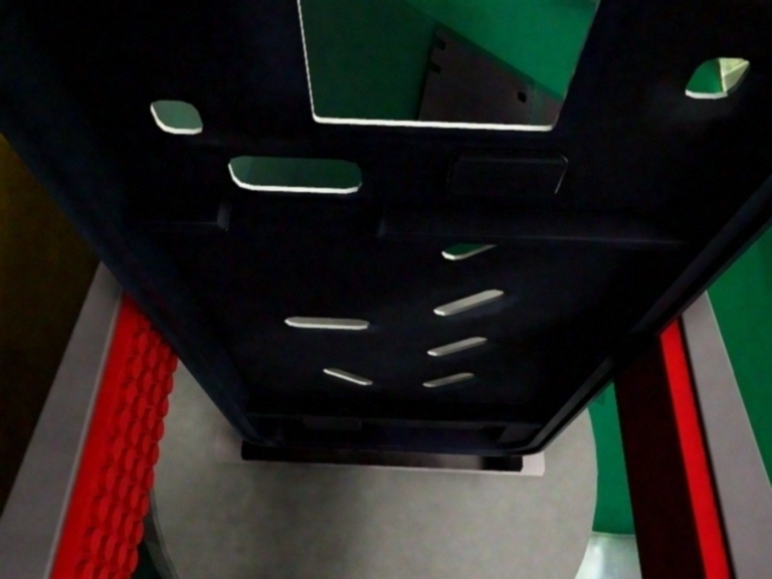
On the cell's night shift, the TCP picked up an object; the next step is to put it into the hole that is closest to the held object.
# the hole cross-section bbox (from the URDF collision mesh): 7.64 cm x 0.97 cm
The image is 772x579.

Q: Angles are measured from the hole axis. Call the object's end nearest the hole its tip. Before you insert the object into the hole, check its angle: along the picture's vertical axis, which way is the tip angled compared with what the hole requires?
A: Down
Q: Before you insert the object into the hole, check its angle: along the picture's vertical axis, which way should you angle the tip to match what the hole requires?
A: Up
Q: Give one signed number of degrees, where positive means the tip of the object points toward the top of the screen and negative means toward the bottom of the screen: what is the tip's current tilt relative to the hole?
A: -6
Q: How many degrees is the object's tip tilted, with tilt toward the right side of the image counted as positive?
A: 11°
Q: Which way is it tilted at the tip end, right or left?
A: right
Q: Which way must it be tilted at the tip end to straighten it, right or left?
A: left
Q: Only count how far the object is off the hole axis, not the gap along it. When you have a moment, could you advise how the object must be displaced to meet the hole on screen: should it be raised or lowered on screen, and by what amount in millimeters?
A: Lowered, 1.8 mm
